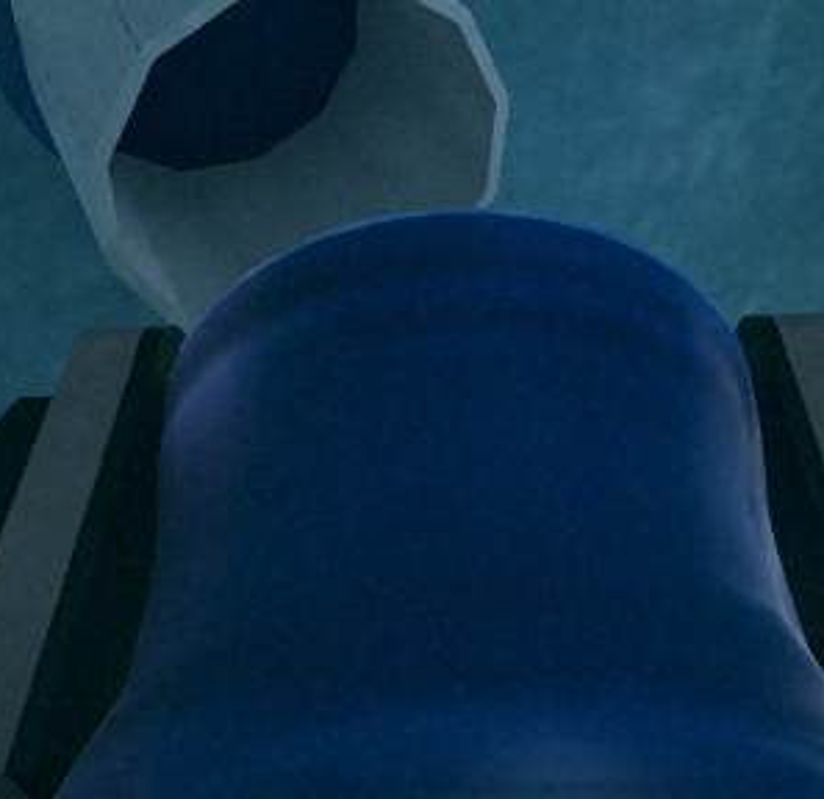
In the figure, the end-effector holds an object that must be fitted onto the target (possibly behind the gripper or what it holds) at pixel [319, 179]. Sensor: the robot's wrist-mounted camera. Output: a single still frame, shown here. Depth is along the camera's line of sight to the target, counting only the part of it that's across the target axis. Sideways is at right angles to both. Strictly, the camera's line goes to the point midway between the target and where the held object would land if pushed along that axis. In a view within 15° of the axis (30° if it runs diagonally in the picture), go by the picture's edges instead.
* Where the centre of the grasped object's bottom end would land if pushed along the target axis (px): (331, 246)
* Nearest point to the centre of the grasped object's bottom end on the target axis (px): (460, 373)
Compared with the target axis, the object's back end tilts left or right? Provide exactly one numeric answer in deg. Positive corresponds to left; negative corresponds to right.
24
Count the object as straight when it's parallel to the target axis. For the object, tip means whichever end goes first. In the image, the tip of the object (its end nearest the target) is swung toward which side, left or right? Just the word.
right
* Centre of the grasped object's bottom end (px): (464, 440)
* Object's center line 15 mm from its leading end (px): (470, 599)
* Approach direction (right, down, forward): [-0.49, -0.64, 0.59]
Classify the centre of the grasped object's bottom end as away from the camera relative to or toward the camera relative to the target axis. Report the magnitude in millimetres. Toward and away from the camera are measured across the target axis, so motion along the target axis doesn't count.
7.4 mm away
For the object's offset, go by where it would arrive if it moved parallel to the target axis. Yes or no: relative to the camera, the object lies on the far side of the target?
Yes
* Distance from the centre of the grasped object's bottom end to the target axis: 7.9 mm
